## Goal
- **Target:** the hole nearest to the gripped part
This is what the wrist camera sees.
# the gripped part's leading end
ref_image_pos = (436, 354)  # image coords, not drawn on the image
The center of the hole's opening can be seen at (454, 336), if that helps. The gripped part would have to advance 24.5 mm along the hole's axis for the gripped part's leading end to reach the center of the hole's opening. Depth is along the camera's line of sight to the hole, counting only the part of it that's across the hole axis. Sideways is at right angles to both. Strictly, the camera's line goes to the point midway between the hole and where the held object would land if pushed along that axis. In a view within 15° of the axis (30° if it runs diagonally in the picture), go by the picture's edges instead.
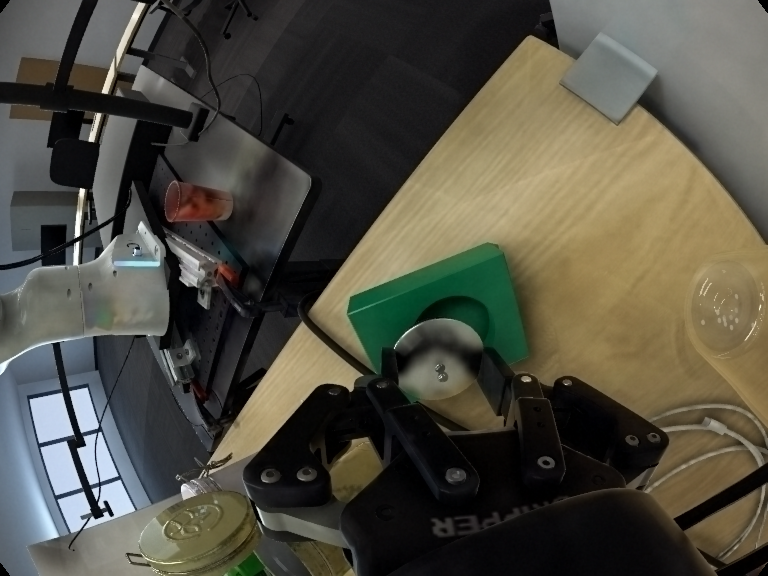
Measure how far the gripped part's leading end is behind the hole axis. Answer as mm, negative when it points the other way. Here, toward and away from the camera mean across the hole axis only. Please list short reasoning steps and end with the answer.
Leading end at (436, 354), hole at (454, 336)
Gap along the axis ≈ 24.5 mm
Pushed straight in, it lands at (429, 334)
Its miss has a component of 11.4 px toward the viewer
Scale that way ≈ 1.4 px/mm
Offset = 11.4 / 1.4 = 8.1 mm
So: -8.1
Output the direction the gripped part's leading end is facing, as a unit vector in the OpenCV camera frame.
[-0.02, -0.32, 0.95]
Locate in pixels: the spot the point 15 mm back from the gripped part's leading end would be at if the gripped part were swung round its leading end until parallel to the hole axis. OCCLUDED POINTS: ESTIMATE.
(440, 369)
